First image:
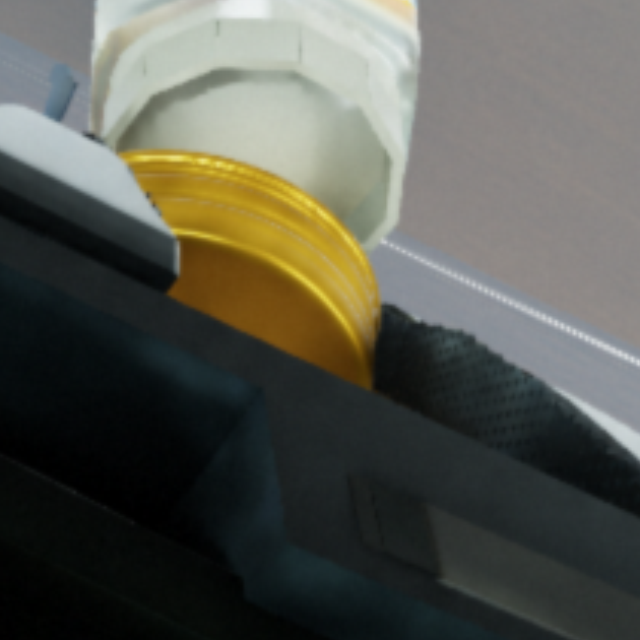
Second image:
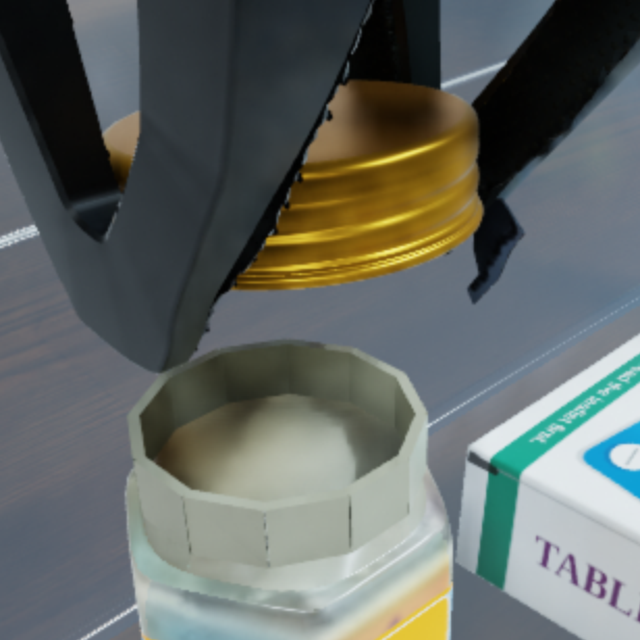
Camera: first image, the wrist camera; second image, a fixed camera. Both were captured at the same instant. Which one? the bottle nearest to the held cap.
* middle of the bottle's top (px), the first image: (250, 183)
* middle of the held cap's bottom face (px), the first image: (183, 296)
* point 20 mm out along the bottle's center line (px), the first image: (249, 301)
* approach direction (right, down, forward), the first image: [0.07, -0.52, 0.85]
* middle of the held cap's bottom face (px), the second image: (297, 222)
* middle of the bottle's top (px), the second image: (277, 414)
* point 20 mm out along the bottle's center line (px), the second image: (265, 258)
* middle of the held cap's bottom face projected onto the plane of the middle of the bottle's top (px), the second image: (305, 385)
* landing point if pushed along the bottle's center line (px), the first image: (189, 170)
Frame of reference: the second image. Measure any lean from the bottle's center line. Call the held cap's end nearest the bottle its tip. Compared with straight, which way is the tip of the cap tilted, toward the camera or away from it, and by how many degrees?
Toward the camera, 6°
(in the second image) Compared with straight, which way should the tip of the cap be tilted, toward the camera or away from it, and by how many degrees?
Away from the camera, 6°
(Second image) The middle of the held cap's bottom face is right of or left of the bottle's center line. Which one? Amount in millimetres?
3.7 mm right
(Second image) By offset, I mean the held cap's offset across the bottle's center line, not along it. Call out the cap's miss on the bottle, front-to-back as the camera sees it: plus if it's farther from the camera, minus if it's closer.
+6.0 mm
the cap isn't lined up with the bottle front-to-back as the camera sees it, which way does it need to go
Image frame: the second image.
forward, toward the camera
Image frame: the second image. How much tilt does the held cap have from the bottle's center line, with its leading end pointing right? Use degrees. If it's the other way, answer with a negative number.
2
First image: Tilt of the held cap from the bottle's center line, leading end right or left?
right
